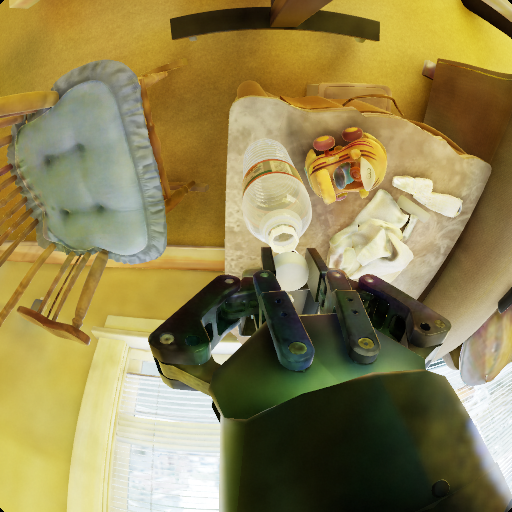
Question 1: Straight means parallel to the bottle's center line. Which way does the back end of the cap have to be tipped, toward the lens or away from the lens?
Away from the lens
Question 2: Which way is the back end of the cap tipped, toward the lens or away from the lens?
Toward the lens
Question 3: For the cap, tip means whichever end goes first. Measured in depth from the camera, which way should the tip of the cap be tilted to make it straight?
Toward the camera
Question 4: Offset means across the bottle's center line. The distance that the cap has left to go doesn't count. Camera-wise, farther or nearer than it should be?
Farther
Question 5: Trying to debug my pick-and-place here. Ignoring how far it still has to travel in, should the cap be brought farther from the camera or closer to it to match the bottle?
Closer
